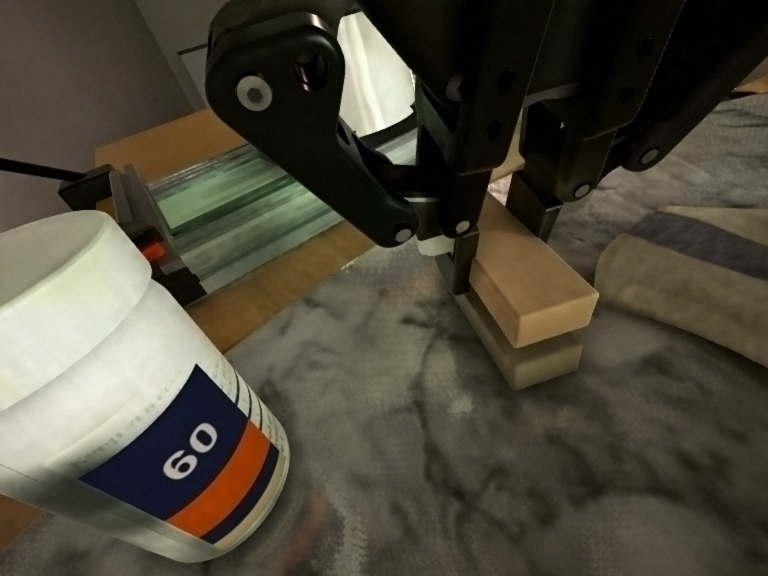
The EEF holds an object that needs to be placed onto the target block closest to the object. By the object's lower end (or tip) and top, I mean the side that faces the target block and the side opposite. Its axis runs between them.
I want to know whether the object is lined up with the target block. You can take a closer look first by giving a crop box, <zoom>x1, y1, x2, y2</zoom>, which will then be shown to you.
<zoom>350, 150, 610, 410</zoom>
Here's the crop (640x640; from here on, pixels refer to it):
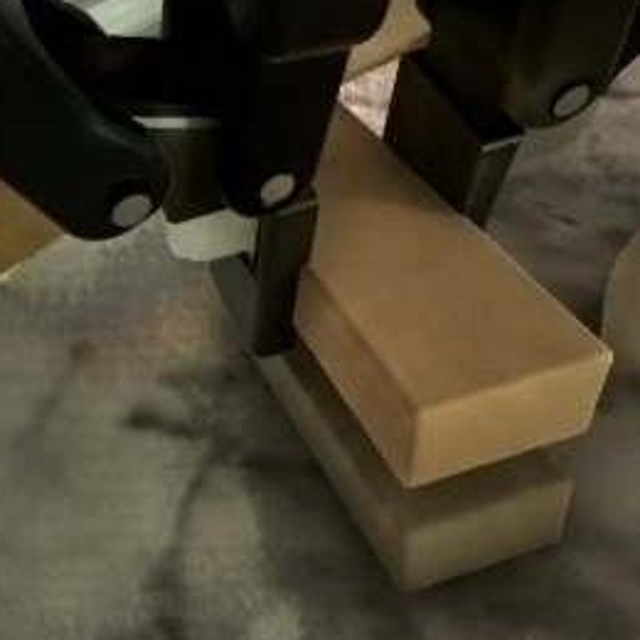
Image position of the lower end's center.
(354, 286)
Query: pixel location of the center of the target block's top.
(357, 341)
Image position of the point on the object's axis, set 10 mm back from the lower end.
(357, 235)
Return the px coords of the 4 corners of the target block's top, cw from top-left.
(210, 249), (327, 211), (578, 479), (402, 539)
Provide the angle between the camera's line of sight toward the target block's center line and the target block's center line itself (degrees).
48
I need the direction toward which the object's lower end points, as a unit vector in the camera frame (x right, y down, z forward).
[0.17, 0.71, 0.68]
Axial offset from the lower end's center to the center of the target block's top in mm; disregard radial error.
12 mm
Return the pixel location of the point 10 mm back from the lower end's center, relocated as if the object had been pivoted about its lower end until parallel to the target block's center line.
(353, 233)
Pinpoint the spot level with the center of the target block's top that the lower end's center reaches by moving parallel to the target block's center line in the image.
(355, 343)
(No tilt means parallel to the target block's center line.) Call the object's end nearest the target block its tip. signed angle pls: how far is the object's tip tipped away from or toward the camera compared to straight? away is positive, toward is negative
+2°
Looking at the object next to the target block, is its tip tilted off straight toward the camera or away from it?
Its tip is tilted off away from the camera.
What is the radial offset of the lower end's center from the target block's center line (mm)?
1
